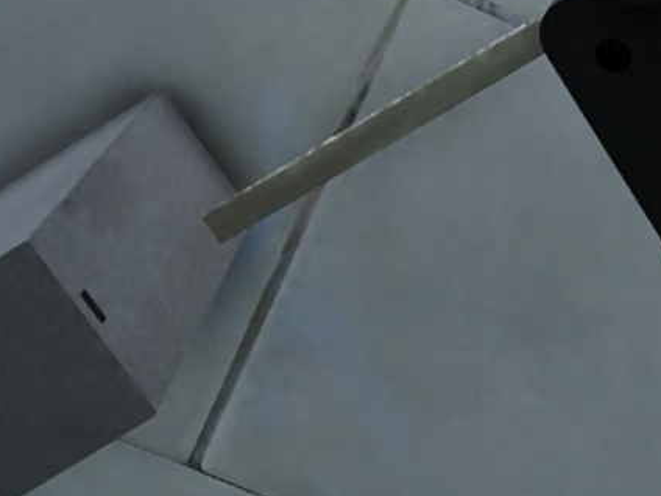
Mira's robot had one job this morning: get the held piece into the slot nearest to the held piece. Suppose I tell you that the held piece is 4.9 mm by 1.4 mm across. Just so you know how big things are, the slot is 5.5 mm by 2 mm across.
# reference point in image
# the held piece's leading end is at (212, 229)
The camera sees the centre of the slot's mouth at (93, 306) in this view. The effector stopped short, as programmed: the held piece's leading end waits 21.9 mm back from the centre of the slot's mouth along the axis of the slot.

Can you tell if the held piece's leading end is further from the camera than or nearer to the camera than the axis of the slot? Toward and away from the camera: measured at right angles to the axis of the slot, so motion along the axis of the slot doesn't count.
Nearer
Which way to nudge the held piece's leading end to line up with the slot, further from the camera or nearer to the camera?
Further
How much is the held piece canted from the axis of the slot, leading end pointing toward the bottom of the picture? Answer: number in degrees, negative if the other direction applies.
-1
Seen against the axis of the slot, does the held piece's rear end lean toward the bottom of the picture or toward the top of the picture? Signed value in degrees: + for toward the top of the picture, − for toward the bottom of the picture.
-1
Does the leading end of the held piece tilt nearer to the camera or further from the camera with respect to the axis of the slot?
Nearer
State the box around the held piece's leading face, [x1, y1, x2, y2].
[201, 213, 222, 244]
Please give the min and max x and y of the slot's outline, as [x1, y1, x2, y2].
[79, 288, 106, 324]
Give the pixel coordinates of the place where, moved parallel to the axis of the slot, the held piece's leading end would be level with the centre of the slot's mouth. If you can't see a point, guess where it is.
(85, 307)
